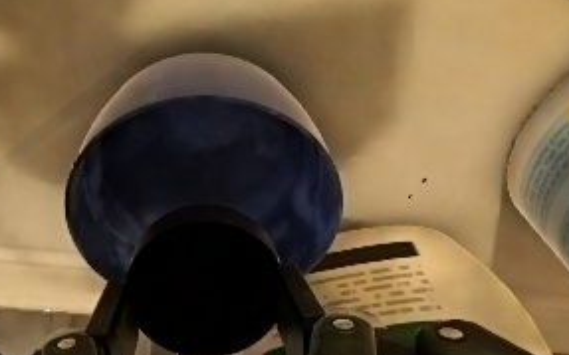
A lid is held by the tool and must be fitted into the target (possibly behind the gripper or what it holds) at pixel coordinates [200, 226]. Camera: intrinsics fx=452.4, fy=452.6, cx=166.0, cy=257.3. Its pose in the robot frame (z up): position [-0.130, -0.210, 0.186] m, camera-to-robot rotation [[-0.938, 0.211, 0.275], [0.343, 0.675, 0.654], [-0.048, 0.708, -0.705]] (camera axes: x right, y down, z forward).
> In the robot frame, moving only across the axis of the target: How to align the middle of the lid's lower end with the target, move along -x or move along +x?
+x
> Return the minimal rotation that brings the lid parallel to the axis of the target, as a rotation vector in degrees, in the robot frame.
[-17, 5, 0]
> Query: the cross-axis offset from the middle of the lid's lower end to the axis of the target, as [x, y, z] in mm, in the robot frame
[2.7, 4.9, 0.0]
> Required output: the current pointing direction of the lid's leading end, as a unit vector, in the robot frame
[0.09, 0.30, -0.95]
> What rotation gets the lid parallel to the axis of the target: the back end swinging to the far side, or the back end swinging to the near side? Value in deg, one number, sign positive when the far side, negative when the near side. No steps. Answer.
18
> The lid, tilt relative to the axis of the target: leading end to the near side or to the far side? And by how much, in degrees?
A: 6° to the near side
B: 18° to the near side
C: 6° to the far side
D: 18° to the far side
D
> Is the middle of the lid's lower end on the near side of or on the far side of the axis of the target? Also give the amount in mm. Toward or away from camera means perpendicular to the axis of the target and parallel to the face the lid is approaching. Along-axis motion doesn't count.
5.5 mm to the near side
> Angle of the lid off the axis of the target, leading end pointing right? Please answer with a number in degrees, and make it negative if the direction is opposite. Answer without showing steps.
0
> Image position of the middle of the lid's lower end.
x=204, y=272
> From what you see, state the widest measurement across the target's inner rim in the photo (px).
269
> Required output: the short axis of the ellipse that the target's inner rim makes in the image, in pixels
207
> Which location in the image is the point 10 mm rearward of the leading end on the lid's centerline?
x=204, y=288
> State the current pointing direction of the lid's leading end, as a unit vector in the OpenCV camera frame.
[0.07, -0.45, 0.89]
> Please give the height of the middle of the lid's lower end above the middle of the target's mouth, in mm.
30.0
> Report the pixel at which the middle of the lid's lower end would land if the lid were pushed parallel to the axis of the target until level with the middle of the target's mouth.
x=203, y=215
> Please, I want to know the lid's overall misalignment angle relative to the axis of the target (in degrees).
18
